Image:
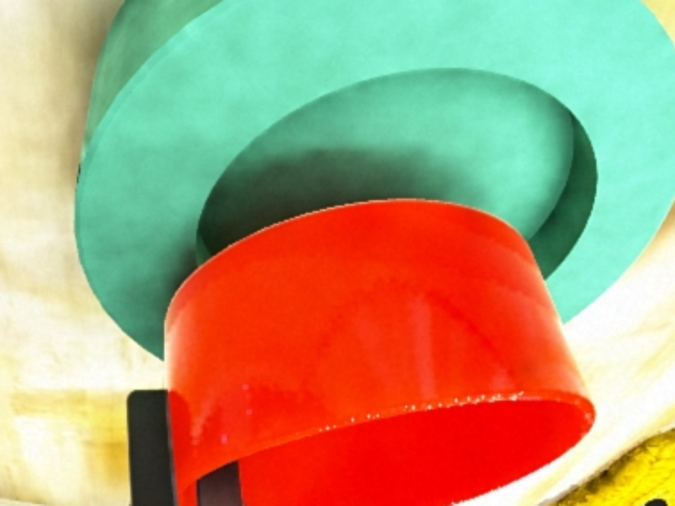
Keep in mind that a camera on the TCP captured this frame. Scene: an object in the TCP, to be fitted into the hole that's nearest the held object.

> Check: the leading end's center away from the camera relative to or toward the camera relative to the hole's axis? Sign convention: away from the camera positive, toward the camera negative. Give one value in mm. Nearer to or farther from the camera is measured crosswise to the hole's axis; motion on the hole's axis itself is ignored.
9.4

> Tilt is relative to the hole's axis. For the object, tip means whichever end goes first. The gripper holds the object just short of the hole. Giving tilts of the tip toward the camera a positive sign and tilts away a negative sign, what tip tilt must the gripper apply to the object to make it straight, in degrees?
-7°

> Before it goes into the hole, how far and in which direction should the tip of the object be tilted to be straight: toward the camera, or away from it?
7° away from the camera

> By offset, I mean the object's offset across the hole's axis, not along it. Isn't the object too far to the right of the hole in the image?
No

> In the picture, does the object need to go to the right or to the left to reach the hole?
It needs to go to the right.

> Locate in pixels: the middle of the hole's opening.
(406, 241)

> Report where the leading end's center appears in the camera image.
(351, 310)

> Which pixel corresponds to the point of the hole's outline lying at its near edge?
(371, 77)

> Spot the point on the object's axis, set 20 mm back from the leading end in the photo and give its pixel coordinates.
(372, 406)

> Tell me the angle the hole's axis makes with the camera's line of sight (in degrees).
51

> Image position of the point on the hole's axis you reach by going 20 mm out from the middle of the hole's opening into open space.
(432, 329)

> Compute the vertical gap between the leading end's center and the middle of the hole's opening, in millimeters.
5.5

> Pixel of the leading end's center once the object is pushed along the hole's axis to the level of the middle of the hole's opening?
(347, 287)
